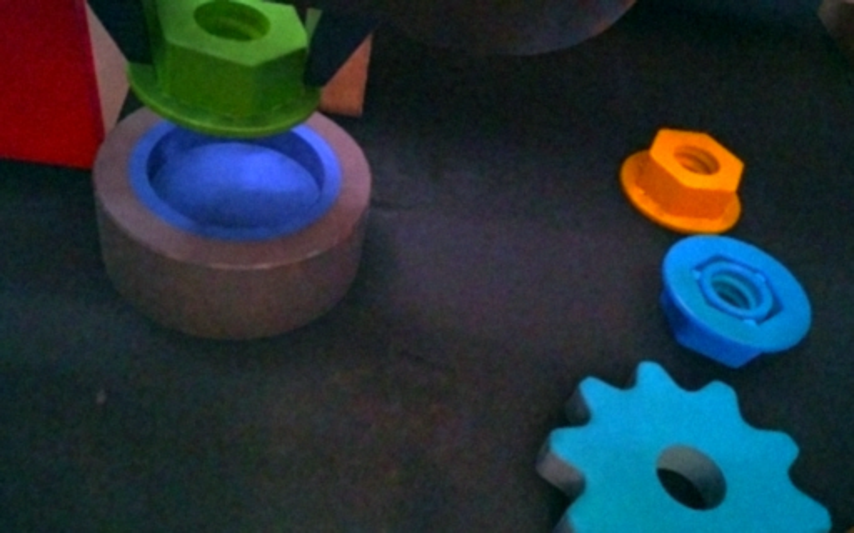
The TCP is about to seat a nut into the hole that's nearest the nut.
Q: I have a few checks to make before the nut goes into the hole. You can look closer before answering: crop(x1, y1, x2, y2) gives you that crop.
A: crop(30, 0, 370, 340)
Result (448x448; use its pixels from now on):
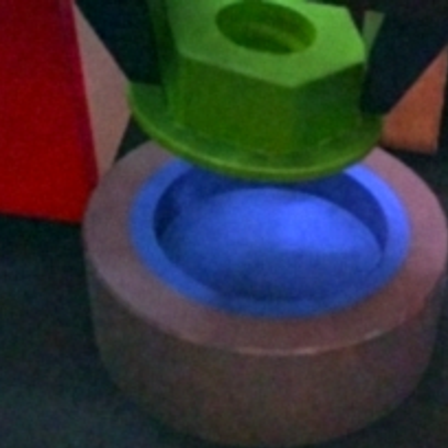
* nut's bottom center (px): (259, 106)
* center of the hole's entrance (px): (274, 221)
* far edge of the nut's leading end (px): (261, 40)
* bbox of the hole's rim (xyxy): [154, 152, 388, 300]
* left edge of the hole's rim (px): (153, 215)
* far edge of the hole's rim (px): (275, 152)
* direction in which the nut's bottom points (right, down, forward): [-0.25, 0.68, 0.68]
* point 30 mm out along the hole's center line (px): (279, 53)
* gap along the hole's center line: 23.8 mm
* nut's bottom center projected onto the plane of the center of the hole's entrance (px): (256, 236)
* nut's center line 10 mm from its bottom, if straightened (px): (260, 42)

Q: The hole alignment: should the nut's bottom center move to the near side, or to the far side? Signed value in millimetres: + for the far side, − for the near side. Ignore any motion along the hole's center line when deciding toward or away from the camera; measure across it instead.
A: 3.9

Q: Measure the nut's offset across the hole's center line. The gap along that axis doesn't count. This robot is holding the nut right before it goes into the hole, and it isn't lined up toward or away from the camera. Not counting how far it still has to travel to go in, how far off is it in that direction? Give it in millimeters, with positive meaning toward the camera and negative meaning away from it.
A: +3.9 mm
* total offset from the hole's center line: 4.6 mm
